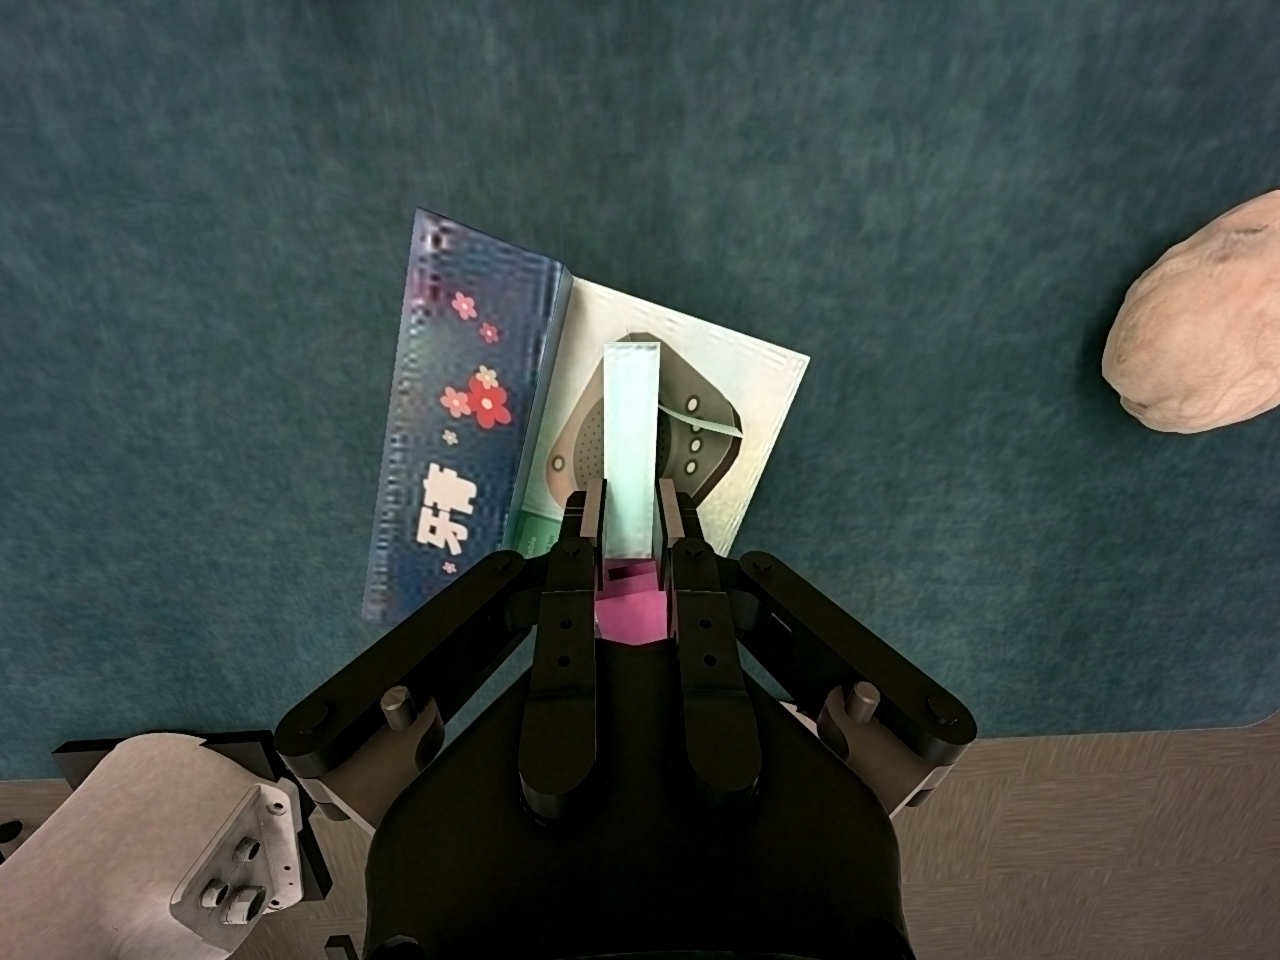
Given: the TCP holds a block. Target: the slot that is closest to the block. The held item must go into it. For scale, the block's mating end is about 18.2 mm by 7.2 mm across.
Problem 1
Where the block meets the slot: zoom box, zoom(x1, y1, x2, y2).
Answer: zoom(490, 380, 770, 660)
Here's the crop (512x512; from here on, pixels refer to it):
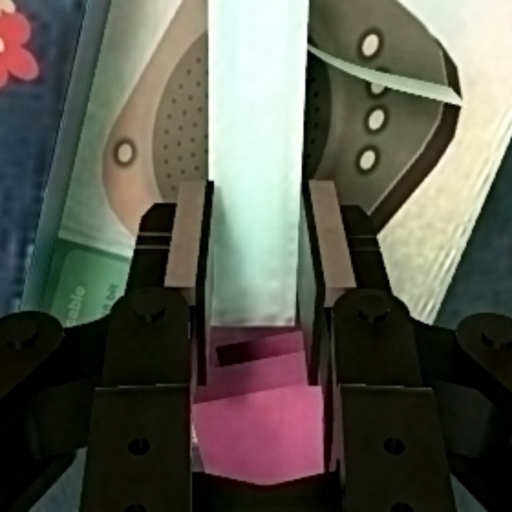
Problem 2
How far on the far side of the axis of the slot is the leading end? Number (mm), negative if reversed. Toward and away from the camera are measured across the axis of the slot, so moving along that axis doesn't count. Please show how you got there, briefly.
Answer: Leading end at [253, 320], slot at [260, 348]
Gap along the axis ≈ 5.9 mm
Pushed straight in, it lands at [258, 344]
Its miss has a component of 4.9 px away from the camera
Scale that way ≈ 2.31 px/mm
Offset = 4.9 / 2.31 = 2.1 mm
Answer: 2.1
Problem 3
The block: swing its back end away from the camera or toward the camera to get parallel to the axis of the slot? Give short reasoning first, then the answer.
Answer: If it were straight, the block would be seen about 63° from end-on
It's seen about 61° from end-on
Its back end leans 63 - 61 = 2° toward the camera, so its leading end points away from the camera
Answer: away
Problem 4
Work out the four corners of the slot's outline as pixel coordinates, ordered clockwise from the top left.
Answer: [215, 347], [303, 330], [307, 350], [214, 368]
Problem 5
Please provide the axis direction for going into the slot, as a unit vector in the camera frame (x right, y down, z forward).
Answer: [0.18, 0.93, 0.31]
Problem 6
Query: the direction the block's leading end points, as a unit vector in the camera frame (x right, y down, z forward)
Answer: [-0.02, 0.94, 0.33]
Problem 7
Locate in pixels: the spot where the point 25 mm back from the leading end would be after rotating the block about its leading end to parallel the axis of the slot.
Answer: [229, 213]
